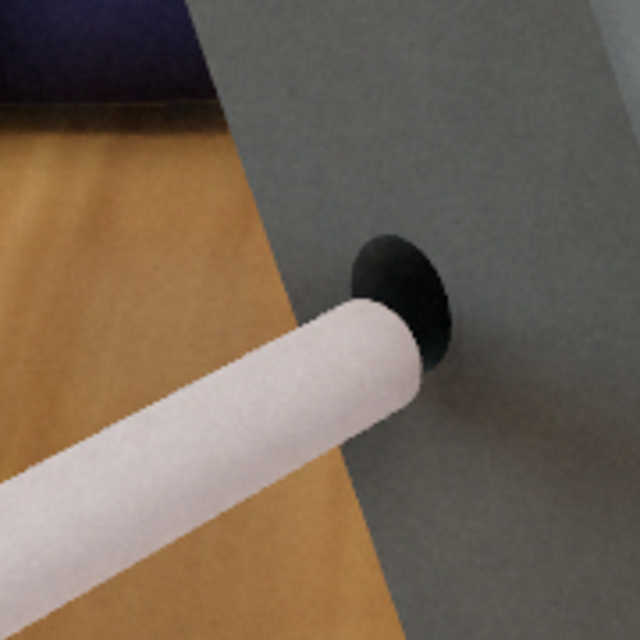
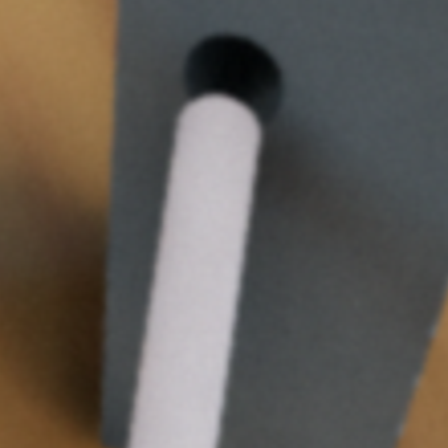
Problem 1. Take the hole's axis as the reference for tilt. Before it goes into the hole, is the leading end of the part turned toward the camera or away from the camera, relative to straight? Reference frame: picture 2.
toward

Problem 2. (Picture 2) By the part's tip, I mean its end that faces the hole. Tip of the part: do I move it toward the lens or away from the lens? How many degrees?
Away from the lens, 5.0°

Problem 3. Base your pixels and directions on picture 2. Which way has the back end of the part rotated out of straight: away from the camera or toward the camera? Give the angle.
Away from the camera, 5.0°

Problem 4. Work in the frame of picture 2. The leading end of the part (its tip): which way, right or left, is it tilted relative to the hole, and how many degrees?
Left, 6.4°

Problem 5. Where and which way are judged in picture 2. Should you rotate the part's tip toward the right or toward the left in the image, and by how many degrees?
Toward the right, 6.4°

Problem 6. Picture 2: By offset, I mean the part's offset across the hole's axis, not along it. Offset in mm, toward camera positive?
-2.3 mm
